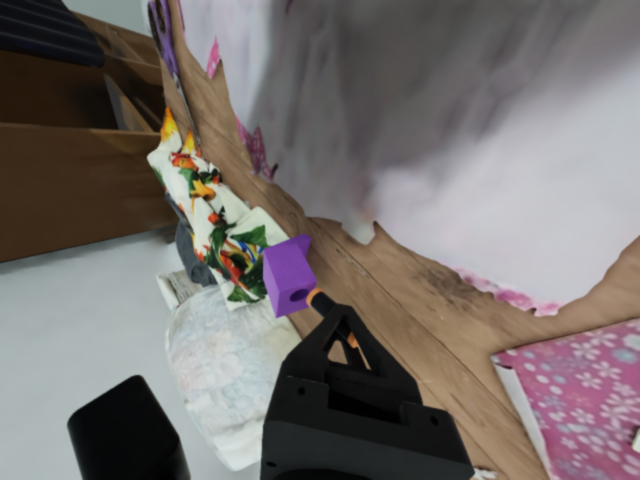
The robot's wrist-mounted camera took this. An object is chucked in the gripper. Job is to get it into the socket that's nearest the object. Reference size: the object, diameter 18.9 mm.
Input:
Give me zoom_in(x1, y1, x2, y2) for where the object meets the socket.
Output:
zoom_in(250, 260, 370, 380)
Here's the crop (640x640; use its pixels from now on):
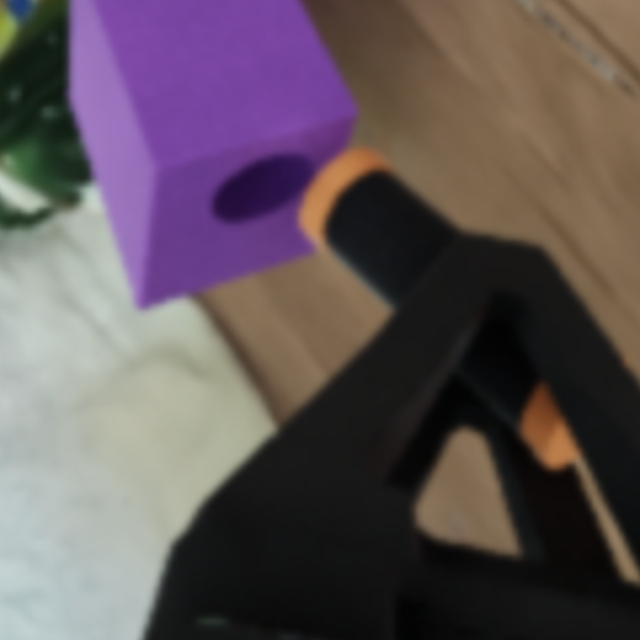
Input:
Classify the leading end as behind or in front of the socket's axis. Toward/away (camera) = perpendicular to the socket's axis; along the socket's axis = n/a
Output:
behind
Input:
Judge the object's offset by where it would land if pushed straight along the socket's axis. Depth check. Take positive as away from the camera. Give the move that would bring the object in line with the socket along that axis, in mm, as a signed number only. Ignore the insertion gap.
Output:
-3.7
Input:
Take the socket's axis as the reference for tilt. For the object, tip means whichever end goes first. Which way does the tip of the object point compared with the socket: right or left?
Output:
Left
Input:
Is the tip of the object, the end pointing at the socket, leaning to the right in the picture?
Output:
No
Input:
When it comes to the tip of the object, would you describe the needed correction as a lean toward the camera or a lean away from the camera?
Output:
Toward
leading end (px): (339, 191)
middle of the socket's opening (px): (263, 188)
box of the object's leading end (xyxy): [298, 146, 378, 236]
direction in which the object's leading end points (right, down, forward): [-0.67, -0.39, 0.63]
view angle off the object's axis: 59 degrees
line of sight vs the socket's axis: 62 degrees
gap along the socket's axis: 5.6 mm
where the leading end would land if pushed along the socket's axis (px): (326, 166)
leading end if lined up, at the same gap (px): (274, 214)
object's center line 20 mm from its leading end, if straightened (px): (387, 289)
